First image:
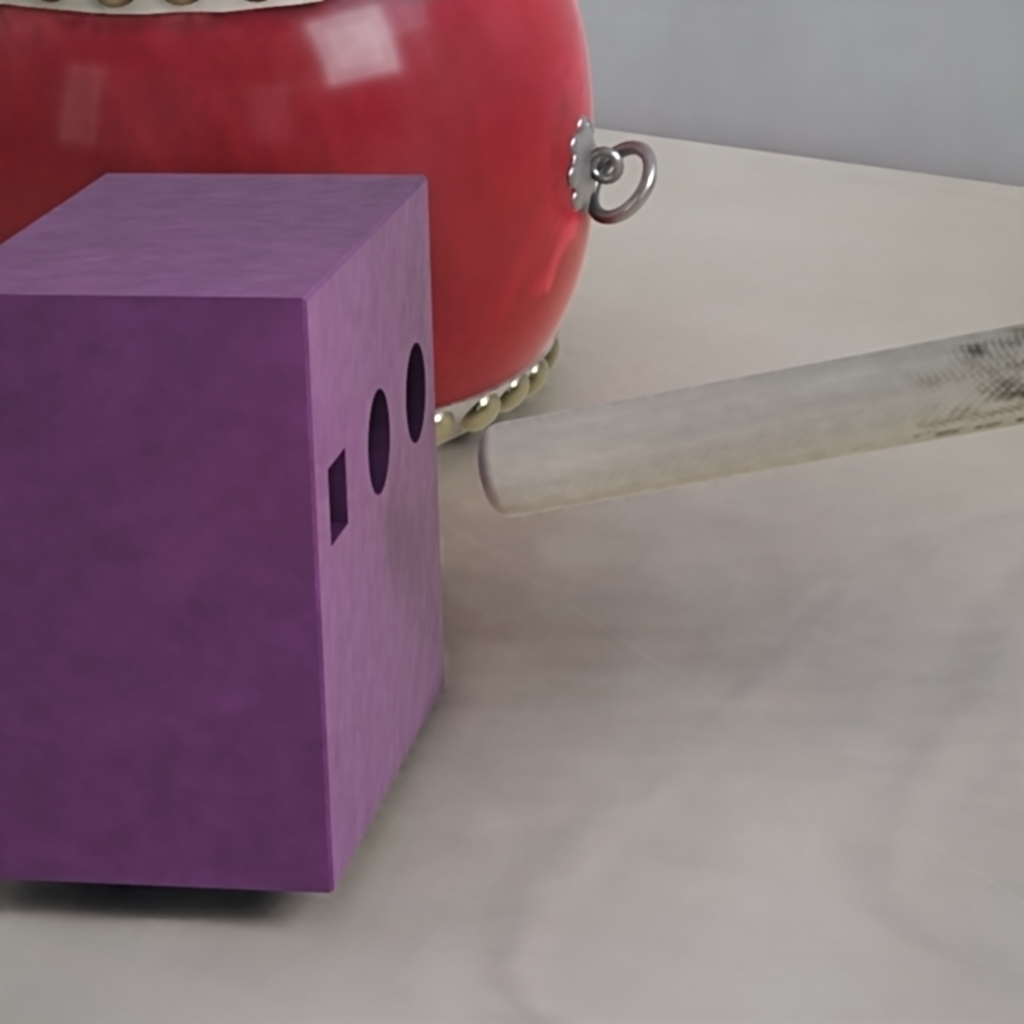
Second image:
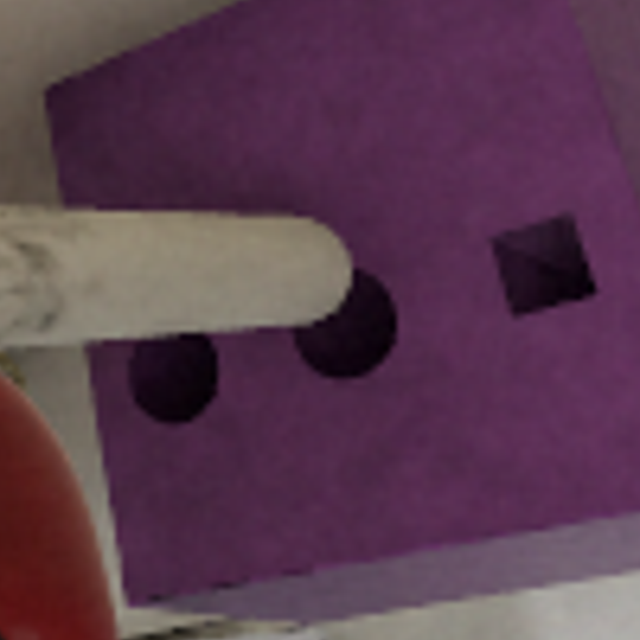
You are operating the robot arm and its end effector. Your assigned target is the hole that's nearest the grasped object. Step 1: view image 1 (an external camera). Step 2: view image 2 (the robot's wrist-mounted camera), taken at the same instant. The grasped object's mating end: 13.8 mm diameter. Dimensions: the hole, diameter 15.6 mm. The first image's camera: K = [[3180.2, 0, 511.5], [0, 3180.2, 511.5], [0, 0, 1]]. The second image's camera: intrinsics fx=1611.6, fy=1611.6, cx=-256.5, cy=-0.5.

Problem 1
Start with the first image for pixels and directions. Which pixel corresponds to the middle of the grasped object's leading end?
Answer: (487, 473)
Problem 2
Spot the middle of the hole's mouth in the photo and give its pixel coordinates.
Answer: (379, 441)
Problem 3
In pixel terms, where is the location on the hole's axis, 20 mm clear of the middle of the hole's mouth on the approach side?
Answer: (513, 444)
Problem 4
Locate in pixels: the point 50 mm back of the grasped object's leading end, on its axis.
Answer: (824, 410)
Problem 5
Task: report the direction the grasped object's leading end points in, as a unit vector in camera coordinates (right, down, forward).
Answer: [-0.95, 0.17, 0.27]
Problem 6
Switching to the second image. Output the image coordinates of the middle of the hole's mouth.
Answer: (343, 322)
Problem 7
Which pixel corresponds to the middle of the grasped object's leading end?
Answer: (306, 269)
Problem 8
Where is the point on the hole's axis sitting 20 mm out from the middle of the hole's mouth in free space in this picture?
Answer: (265, 297)
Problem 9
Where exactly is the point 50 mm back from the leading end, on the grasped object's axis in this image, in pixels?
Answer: (115, 274)
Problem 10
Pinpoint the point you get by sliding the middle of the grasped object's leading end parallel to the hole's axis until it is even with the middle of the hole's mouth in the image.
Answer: (370, 292)
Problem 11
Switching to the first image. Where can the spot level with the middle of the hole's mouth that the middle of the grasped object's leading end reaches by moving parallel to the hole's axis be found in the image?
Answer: (373, 470)
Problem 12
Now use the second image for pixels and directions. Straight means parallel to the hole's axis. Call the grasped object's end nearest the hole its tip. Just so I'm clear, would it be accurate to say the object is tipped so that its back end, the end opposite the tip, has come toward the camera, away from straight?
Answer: Yes
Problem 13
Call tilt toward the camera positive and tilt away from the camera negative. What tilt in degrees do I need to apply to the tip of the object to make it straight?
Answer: +9.3°
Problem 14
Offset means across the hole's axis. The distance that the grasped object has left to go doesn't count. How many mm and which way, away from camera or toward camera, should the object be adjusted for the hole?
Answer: 2.5 mm away from the camera.
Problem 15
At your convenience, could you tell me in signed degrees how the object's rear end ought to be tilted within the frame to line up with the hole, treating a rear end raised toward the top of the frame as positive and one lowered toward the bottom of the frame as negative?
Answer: +8.9°
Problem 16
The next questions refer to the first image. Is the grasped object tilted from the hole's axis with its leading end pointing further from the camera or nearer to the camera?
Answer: further
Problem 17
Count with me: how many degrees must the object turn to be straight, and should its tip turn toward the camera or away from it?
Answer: 6.2 degrees, toward the camera.
